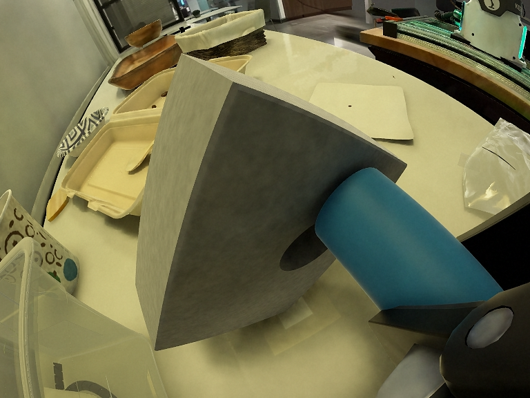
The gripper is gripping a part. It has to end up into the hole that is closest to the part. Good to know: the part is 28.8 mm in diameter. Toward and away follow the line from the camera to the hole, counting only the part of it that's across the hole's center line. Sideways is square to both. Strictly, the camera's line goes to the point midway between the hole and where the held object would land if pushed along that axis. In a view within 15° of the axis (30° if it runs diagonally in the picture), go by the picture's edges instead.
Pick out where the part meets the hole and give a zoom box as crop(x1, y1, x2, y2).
crop(210, 40, 530, 360)
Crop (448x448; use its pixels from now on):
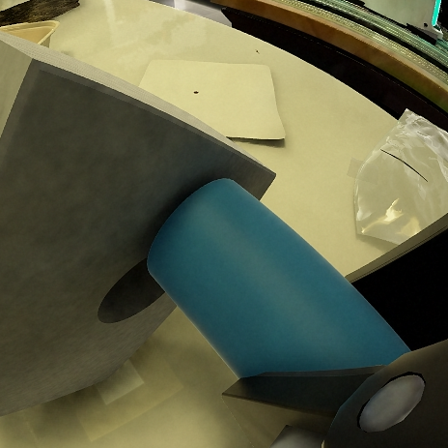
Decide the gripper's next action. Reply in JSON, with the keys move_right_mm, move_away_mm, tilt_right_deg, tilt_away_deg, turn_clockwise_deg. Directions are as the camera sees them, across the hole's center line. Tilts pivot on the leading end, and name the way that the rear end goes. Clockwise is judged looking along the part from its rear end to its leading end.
{"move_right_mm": -18.3, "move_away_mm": 10.9, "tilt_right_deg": 0, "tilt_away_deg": 2, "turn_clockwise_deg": 0}
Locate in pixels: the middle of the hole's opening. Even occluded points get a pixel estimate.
(145, 286)
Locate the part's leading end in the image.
(195, 230)
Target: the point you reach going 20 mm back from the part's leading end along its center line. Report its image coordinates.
(256, 291)
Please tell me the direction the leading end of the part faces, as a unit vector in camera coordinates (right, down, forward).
[-0.48, -0.61, 0.63]
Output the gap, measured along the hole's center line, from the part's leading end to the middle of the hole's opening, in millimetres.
2.2
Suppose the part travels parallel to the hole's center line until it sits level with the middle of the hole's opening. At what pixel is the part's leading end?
(188, 224)
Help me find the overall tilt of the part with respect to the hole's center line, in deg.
2
